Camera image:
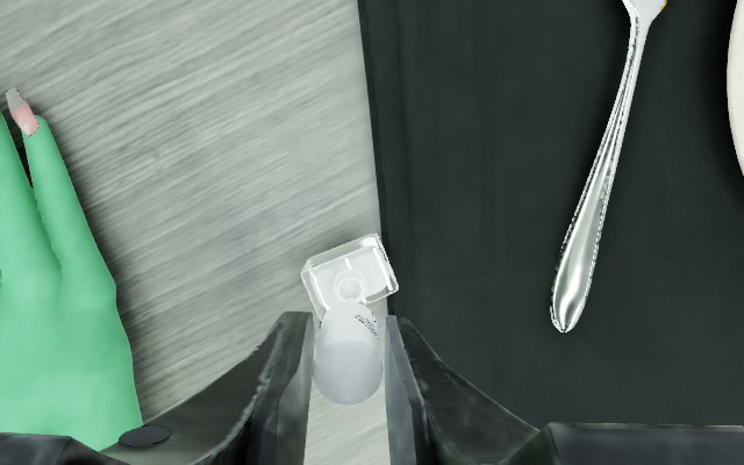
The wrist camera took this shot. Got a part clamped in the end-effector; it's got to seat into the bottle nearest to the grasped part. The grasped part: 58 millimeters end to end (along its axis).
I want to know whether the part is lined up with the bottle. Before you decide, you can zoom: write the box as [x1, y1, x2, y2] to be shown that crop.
[280, 220, 400, 340]
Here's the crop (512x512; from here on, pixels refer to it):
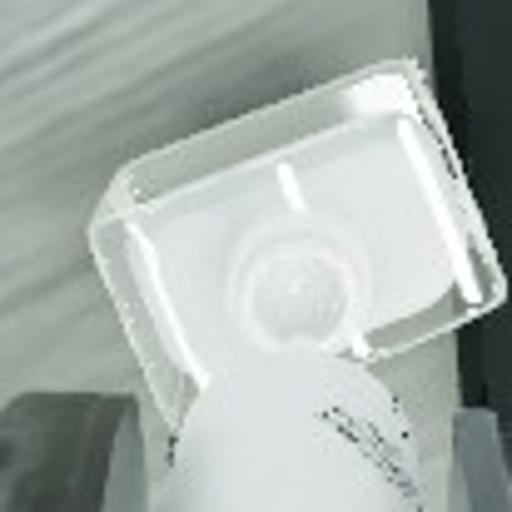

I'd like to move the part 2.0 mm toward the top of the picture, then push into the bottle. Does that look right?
Yes. It's already straight, so go ahead.
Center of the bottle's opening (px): (299, 302)
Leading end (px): (298, 349)
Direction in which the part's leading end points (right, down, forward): [-0.03, -0.15, 0.99]

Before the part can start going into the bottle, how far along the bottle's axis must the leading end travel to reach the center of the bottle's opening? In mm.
Hard to tell when looking along the axis: about 1 to 20 mm. A side view would settle it.
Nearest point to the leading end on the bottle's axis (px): (300, 324)
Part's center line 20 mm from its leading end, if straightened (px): (299, 424)
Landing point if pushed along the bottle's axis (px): (297, 326)
